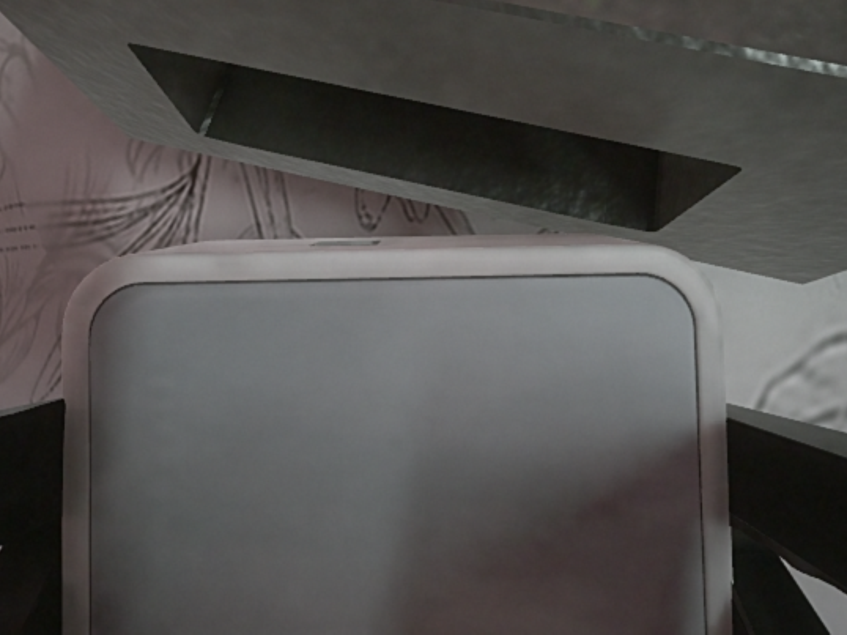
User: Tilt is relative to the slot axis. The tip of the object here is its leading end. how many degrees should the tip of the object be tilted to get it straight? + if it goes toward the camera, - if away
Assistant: -20°
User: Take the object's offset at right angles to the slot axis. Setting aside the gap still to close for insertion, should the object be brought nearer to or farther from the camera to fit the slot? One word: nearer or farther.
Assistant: nearer
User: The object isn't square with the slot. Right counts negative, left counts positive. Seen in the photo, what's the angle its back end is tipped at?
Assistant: -15°
